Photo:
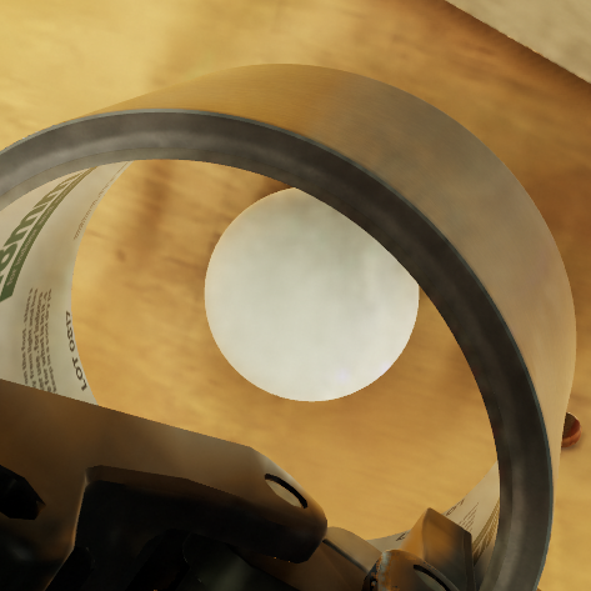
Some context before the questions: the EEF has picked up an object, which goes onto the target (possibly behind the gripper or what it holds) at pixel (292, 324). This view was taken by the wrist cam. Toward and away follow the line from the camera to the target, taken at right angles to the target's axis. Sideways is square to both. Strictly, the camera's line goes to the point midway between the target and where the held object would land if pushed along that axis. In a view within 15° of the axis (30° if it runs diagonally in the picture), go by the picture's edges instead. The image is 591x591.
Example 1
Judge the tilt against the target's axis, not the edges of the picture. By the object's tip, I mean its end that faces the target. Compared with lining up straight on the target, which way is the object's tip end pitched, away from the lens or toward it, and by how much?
Toward the lens, 4.0°

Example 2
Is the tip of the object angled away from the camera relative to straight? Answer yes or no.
no

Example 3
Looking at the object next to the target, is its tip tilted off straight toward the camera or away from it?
Its tip is tilted off toward the camera.

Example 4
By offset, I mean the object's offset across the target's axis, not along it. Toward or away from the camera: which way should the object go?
Away from the camera

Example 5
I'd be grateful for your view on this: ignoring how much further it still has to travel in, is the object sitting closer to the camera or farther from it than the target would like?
closer

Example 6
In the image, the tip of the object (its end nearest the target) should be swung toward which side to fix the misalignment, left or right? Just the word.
left

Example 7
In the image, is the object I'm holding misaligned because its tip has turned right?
Yes

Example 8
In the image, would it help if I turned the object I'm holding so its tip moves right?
No
